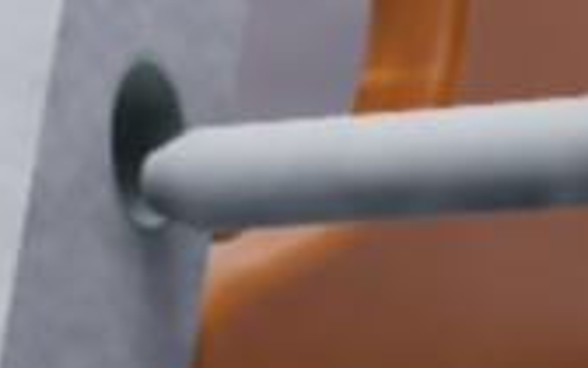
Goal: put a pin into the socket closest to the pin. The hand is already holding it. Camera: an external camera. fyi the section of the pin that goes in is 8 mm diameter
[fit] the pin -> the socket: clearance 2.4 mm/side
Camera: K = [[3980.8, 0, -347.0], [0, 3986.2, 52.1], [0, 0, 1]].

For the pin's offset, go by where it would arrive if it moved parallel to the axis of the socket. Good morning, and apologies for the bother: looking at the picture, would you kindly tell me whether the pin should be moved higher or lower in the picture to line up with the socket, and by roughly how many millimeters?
Higher, by 3.1 mm

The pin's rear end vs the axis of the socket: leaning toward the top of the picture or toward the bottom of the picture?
Up

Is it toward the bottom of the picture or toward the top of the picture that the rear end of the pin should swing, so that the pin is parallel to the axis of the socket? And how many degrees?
3 degrees down

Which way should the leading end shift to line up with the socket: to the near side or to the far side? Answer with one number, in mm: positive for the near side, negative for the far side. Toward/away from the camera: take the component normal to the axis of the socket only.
-1.2

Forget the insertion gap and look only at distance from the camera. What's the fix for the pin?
Move it away from the camera.

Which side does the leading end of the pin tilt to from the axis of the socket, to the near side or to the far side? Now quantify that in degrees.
7 degrees to the near side
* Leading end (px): (149, 184)
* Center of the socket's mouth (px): (148, 143)
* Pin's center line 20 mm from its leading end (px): (401, 165)
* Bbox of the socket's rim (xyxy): [111, 61, 184, 226]
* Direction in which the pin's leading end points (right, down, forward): [-0.90, 0.09, 0.44]

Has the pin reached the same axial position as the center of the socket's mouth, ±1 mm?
Yes
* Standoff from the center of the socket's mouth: 0.6 mm
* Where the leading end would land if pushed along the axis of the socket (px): (143, 184)
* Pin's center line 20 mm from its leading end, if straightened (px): (391, 177)
